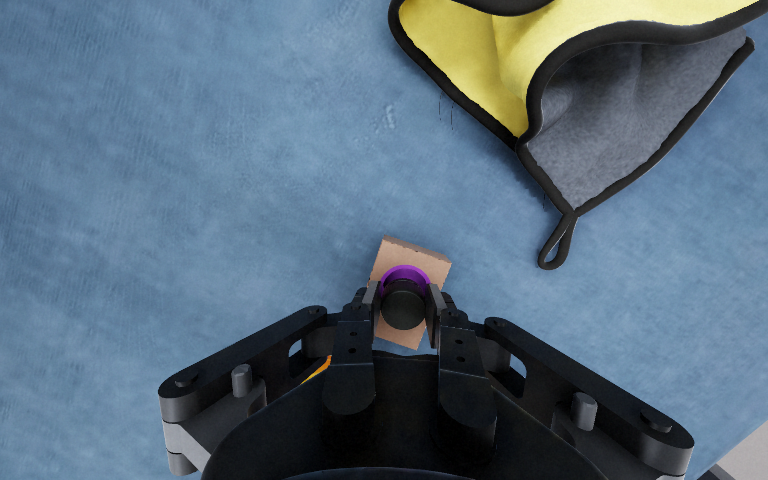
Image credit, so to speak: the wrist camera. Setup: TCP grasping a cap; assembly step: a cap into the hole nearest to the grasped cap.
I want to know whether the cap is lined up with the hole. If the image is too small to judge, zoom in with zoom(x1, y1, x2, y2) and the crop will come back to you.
zoom(340, 230, 440, 330)
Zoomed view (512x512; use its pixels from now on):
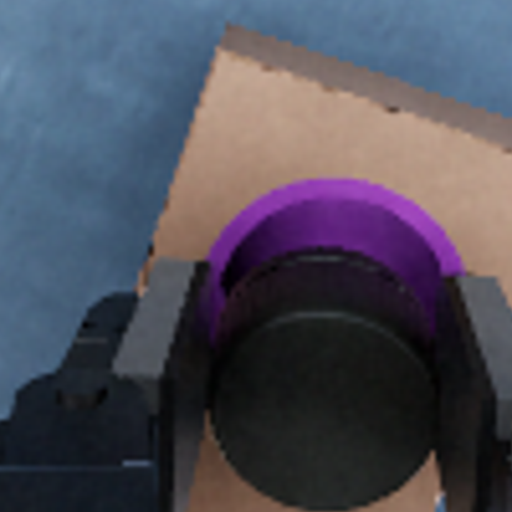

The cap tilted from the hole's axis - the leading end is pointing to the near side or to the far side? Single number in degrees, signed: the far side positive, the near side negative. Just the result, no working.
-5

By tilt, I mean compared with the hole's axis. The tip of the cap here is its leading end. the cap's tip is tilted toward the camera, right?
yes

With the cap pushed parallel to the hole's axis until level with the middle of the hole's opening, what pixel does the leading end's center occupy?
(322, 339)

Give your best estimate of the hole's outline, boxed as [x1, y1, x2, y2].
[218, 197, 449, 416]

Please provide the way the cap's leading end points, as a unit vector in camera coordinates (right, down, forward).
[0.06, -0.26, 0.97]

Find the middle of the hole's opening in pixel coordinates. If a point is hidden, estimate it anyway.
(333, 308)

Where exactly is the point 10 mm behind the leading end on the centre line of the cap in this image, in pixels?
(324, 384)

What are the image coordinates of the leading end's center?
(322, 345)

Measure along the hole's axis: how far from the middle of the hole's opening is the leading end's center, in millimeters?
2 mm

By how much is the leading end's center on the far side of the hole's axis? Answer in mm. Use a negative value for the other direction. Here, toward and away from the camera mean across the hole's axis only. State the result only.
4

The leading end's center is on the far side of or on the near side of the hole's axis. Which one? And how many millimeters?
4 mm to the far side
